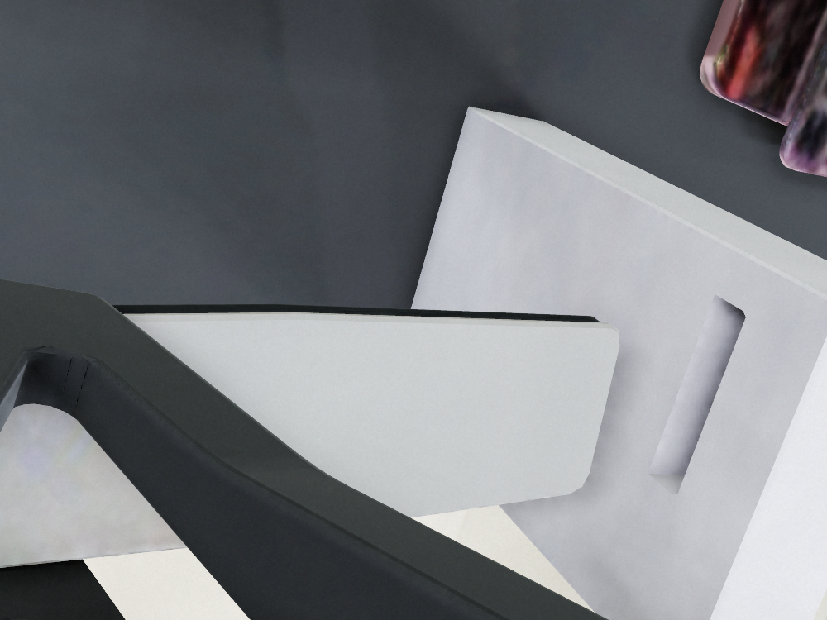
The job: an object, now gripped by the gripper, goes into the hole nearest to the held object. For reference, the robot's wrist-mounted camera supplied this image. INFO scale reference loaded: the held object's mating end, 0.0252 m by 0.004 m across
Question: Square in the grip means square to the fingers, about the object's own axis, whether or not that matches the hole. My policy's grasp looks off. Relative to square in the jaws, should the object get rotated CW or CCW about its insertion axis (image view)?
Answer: CW

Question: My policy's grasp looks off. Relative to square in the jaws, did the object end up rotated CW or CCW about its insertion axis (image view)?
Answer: CCW

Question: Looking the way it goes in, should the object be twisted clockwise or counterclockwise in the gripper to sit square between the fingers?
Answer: It should be twisted clockwise in the gripper.

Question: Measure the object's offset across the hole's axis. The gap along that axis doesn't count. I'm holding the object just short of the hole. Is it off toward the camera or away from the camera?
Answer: It's off away from the camera.

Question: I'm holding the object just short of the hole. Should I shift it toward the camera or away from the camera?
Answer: I should shift it toward the camera.

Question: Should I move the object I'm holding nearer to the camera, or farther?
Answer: I should move it nearer.

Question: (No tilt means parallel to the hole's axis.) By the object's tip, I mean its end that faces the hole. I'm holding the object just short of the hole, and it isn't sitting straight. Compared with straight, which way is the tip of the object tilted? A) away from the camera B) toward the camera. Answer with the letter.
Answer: A

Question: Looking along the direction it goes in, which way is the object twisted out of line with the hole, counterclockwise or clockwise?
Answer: It's twisted 5° counterclockwise out of line.

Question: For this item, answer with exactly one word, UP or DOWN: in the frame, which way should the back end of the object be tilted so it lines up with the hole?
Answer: UP

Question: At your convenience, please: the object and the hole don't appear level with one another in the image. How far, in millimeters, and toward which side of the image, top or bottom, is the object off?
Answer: Toward the bottom, 3 mm
